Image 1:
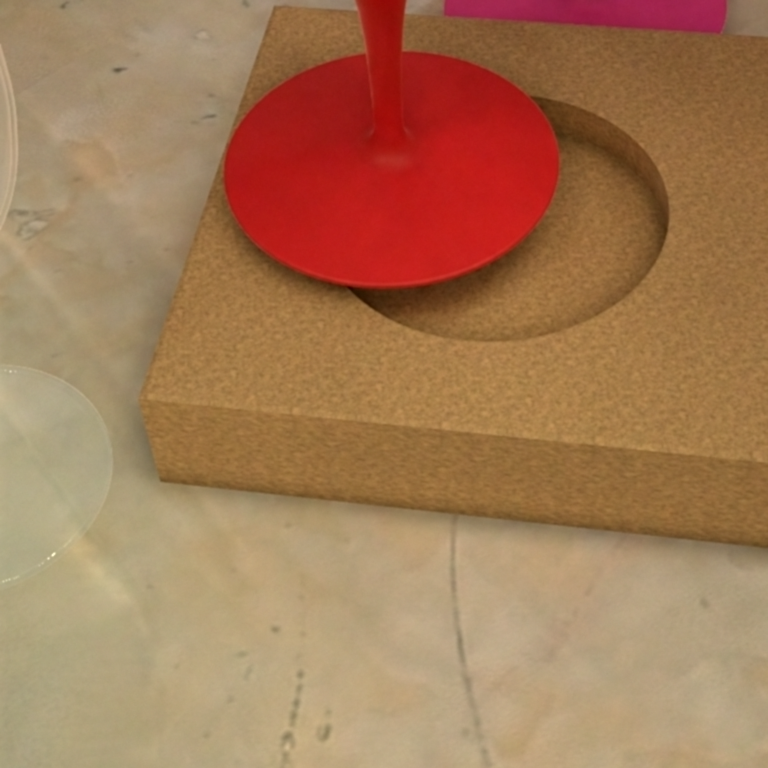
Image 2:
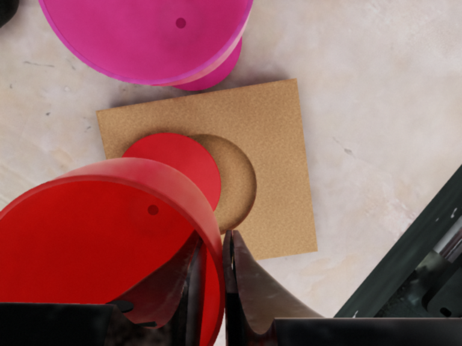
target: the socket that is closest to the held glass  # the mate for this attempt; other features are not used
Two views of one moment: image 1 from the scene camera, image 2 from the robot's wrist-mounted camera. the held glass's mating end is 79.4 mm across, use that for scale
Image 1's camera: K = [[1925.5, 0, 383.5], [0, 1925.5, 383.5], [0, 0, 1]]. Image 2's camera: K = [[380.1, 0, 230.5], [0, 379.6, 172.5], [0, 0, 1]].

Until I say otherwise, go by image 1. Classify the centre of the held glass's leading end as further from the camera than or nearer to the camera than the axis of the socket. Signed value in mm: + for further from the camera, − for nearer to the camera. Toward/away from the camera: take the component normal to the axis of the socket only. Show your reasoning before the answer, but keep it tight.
Image 1: leading end at x=391, y=166, socket at x=493, y=210
Image 2: leading end at x=168, y=185, socket at x=203, y=187
Let g be the gap along the axis, d the offset away from image 1's camera, and s the offset to the right in image 1
s ≈ -23.4 mm
In image 1 it looks 11.6 mm out along the axis: 0.71 g + 0.71 d + 0.03 s = 11.6
In image 2 it looks 6.8 mm out along the axis: 0.24 g - 0.75 d - 0.62 s = 6.8
Solving: g = 5.3 mm, d = 12.0 mm
Answer: 12.0
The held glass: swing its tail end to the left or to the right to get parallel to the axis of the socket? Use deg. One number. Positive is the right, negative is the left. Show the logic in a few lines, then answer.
Leading end at x=391, y=166
30 mm back along its center line: x=385, y=70
If it were straight, that would be at x=381, y=69
The difference has a component of 3.1 px to the right
At about 4.44 px/mm, that's 3.1 / 4.44 = 0.7 mm
Its tail end leans asin(0.7 / 30) = 1° that way, so its leading end points to the left
Answer: -1
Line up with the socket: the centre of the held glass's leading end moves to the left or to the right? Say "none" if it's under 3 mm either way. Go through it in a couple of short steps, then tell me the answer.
Leading end at x=391, y=166, socket at x=493, y=210
Gap along the axis ≈ 5.3 mm
Pushed straight in, it lands at x=392, y=182
Its miss has a component of 98.8 px to the left
Scale that way ≈ 4.22 px/mm
Offset = 98.8 / 4.22 = 23.4 mm
Answer: right
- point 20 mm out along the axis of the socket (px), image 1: x=491, y=148
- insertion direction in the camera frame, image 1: [0.07, 0.64, 0.76]
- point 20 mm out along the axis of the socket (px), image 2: x=201, y=193
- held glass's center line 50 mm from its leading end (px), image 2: x=157, y=203
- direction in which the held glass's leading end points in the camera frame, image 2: [-0.02, -0.19, 0.98]
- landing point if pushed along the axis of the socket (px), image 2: x=169, y=183
